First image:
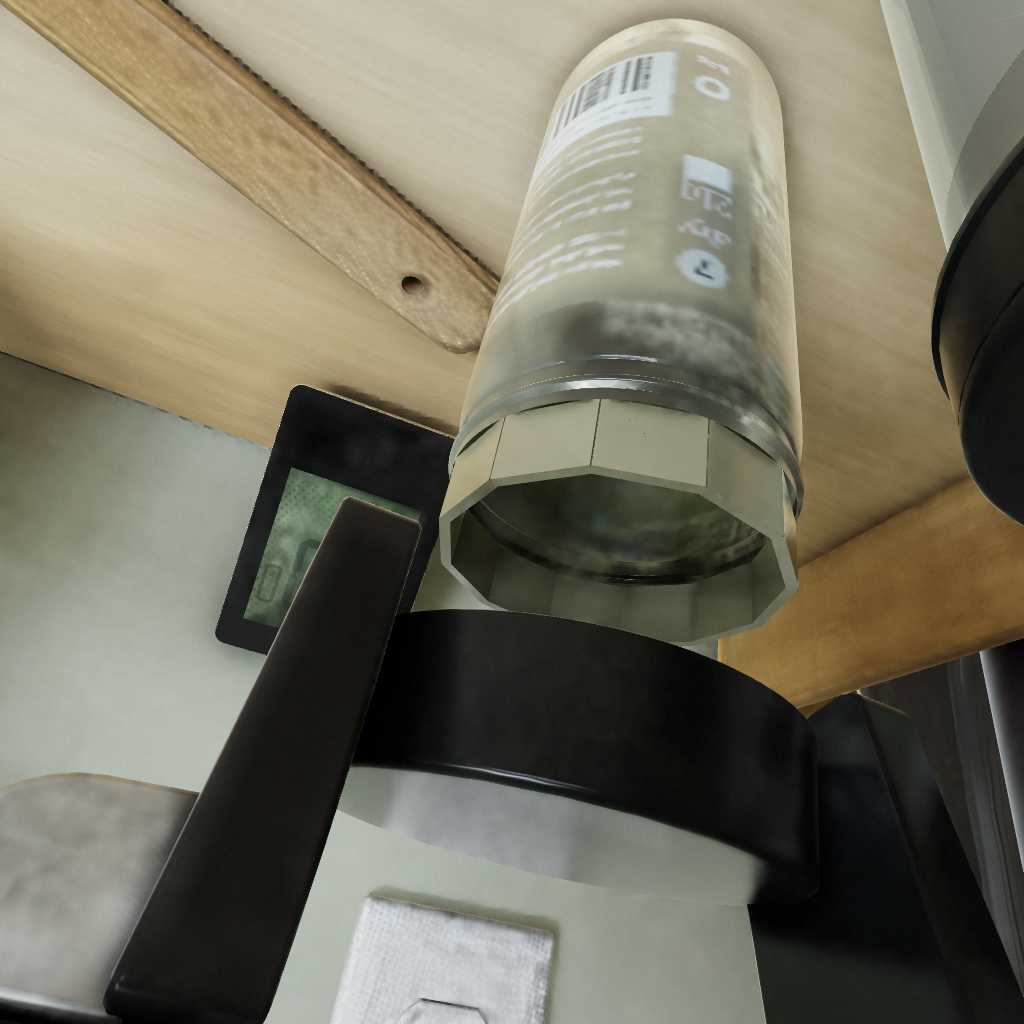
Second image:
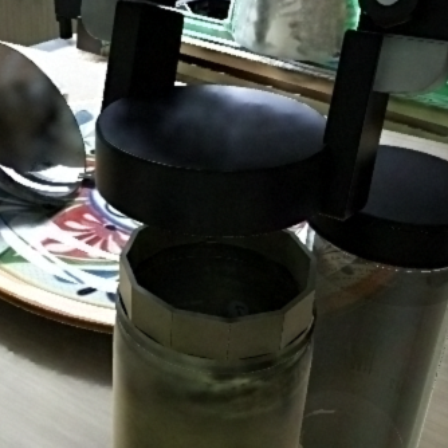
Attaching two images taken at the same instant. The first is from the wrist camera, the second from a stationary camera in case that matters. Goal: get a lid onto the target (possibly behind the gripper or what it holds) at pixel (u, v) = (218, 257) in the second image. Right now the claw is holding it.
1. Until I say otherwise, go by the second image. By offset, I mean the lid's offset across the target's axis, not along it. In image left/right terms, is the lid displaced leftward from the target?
Yes
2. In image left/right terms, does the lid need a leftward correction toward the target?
No
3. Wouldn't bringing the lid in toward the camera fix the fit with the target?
Yes
